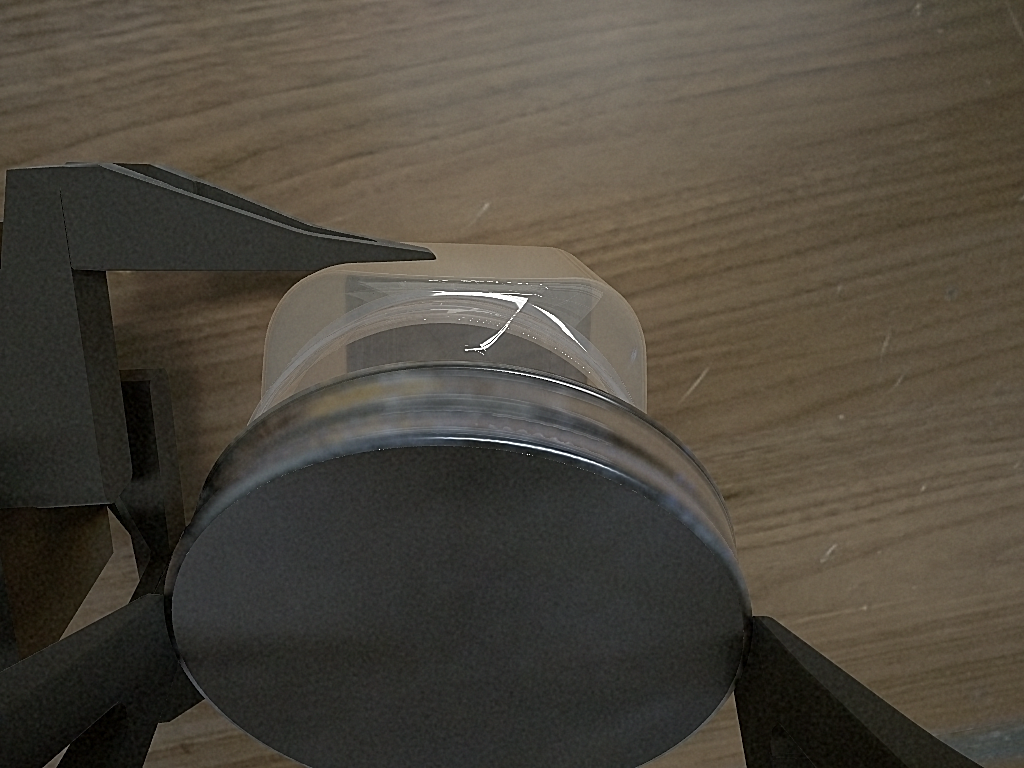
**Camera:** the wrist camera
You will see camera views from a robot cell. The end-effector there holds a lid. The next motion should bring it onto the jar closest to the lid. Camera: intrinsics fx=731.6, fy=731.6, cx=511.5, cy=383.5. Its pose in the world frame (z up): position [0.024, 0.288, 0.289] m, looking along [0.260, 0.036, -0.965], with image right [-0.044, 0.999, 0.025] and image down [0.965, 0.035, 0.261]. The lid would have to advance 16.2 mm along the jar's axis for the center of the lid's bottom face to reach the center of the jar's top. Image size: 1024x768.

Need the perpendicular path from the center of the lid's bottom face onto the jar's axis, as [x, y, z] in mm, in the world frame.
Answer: [-1.4, -4.2, 0.0]

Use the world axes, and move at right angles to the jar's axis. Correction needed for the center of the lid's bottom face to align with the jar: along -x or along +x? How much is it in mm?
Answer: -x, 1.4 mm

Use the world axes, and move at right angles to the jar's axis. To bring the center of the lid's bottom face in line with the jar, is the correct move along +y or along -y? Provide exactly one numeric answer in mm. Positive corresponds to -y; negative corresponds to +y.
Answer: 4.2

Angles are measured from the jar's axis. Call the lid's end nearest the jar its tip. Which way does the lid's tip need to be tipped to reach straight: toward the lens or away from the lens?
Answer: Away from the lens, by 20°.

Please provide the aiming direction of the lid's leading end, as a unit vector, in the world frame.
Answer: [-0.34, 0.03, -0.94]

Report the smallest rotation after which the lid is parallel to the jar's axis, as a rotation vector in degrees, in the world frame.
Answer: [-2, -20, 0]

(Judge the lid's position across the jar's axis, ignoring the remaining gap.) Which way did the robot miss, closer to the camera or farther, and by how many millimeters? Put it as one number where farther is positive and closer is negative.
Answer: +1.1 mm

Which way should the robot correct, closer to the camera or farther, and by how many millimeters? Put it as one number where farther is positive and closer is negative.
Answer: -1.1 mm

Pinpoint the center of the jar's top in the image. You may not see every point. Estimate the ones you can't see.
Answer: (446, 525)

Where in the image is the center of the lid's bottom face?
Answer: (466, 578)

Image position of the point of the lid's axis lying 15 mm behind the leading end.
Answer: (458, 659)

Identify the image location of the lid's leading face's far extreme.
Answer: (449, 722)

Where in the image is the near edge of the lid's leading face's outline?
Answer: (491, 358)

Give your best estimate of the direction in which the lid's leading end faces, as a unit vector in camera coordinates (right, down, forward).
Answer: [0.02, -0.57, 0.82]

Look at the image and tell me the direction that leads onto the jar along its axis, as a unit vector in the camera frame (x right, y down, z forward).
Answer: [-0.03, -0.26, 0.97]

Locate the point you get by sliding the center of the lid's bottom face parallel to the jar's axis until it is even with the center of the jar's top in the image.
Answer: (469, 533)

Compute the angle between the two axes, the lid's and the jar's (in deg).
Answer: 20°
